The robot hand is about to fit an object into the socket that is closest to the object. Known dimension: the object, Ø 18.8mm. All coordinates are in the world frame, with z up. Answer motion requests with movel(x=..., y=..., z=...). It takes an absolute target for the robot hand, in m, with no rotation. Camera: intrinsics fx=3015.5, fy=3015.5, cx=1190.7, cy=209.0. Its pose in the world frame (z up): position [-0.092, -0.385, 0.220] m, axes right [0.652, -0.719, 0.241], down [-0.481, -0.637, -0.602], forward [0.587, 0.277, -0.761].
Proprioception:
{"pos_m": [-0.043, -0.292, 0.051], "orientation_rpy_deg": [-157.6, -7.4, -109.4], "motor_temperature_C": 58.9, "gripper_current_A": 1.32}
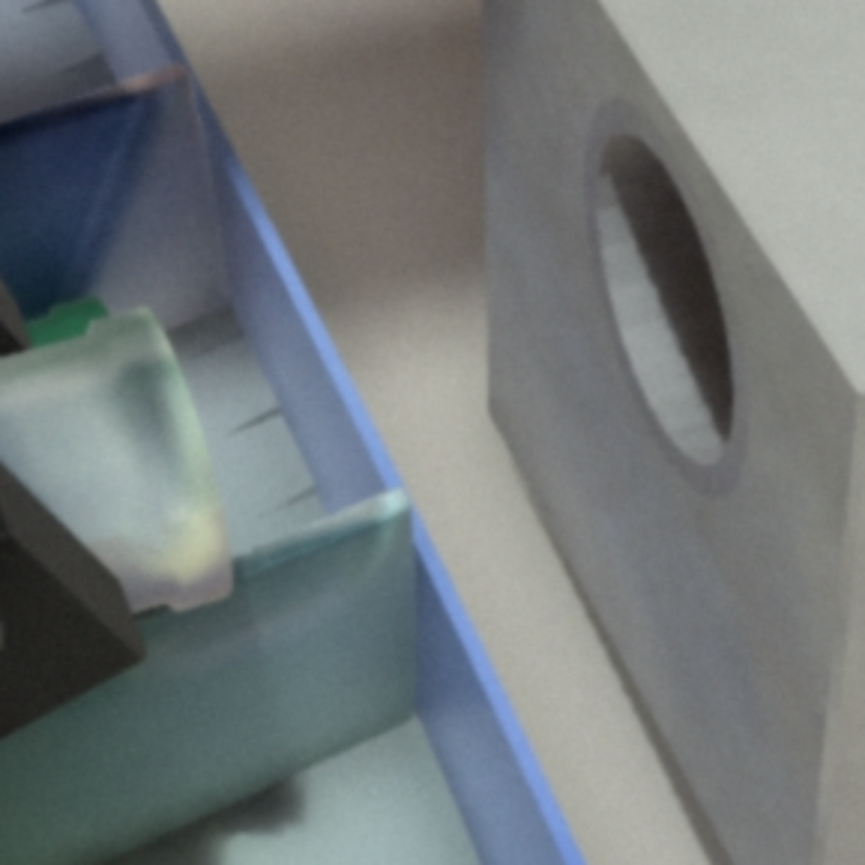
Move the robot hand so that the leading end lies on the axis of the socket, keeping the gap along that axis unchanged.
movel(x=-0.042, y=-0.289, z=0.049)

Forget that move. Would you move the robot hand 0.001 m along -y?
movel(x=-0.043, y=-0.293, z=0.051)

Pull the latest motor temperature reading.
58.9 C
